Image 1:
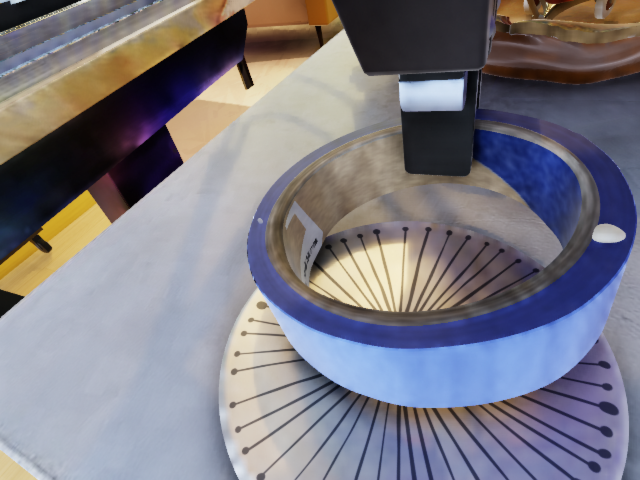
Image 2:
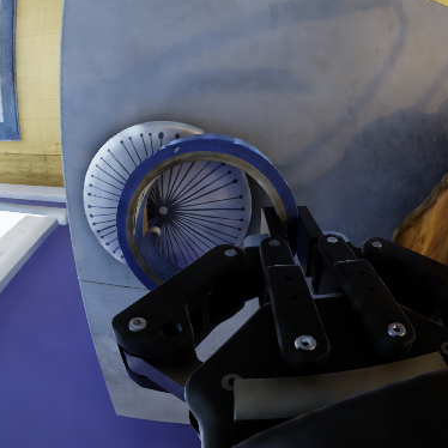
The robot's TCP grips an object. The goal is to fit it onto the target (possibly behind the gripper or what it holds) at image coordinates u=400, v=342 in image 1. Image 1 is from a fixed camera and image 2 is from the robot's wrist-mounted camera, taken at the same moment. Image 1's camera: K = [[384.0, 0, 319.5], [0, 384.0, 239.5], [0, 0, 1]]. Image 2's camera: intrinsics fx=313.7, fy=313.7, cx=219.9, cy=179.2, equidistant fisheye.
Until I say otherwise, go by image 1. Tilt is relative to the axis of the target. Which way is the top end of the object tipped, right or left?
It's tipped left.
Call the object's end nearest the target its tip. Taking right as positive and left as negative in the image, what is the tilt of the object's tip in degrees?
6°
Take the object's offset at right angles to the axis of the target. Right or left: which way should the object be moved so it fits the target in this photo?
left
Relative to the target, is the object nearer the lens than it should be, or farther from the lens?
Farther
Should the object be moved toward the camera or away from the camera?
toward the camera
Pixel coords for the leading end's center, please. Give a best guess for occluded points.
[422, 256]
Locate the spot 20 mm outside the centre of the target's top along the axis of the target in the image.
[398, 297]
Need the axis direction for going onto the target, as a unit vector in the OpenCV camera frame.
[0.17, 0.72, 0.68]
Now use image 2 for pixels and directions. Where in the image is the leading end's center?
[208, 217]
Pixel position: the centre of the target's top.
[163, 210]
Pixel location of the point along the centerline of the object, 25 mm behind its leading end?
[206, 235]
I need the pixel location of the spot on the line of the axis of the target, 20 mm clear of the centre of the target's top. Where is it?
[158, 226]
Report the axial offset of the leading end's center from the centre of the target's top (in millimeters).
7 mm
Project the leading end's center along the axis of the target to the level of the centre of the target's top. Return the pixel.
[208, 211]
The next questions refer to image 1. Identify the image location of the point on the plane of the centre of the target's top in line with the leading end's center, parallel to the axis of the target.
[422, 271]
